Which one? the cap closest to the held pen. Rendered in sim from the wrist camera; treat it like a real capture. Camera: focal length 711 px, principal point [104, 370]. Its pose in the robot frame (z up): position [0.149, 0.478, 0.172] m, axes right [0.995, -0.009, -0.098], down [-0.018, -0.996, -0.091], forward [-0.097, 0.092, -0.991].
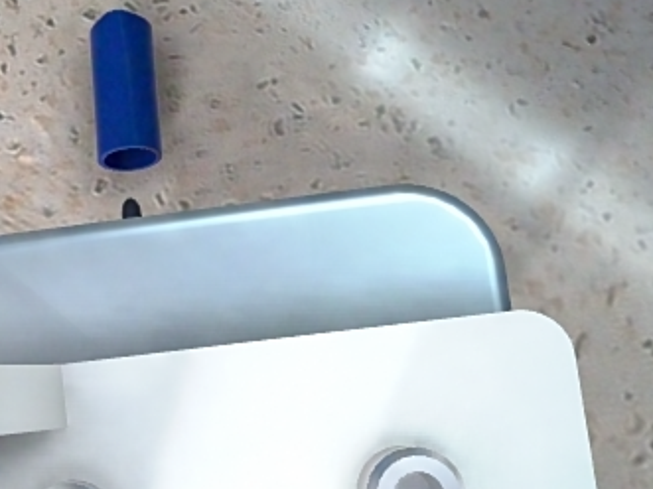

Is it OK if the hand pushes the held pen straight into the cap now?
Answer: Not yet. Swing the held pen's rear end 3.8° closer to the camera, pivoting on its leading end. Shift the held pen 8.2 mm farther from the camera. Then push it straight in.
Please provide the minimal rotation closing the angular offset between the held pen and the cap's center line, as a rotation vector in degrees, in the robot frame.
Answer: [-4, 0, -1]
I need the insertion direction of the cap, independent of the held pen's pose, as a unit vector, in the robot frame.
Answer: [-0.06, 1.00, -0.01]
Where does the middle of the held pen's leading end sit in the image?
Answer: [129, 198]
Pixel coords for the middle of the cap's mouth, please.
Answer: [130, 159]
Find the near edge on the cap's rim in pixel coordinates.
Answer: [129, 148]
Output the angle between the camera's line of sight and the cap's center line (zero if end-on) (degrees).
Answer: 67.6
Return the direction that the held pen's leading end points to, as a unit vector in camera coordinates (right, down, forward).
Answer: [-0.09, -0.99, 0.04]
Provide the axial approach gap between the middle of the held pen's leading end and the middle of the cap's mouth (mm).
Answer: 12.3
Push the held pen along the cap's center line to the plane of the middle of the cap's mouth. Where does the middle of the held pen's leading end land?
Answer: [126, 145]
